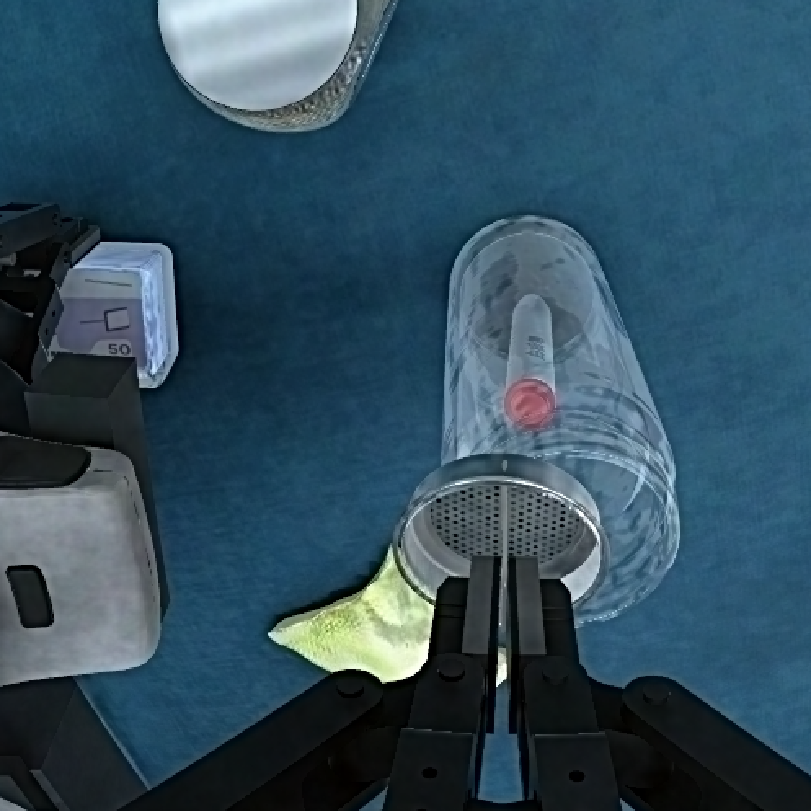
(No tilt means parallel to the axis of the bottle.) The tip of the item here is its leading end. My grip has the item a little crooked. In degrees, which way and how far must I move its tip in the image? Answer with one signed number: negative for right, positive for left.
7.2°
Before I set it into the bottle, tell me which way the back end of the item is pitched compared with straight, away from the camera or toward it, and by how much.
Away from the camera by 8.8°
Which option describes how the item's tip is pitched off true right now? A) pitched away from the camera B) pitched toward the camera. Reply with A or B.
B
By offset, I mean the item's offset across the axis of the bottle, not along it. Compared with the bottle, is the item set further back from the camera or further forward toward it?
Further forward
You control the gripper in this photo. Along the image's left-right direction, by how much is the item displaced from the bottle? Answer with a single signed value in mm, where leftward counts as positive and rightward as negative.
+14.9 mm
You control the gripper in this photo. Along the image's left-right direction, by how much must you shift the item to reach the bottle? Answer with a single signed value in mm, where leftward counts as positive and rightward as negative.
-14.9 mm
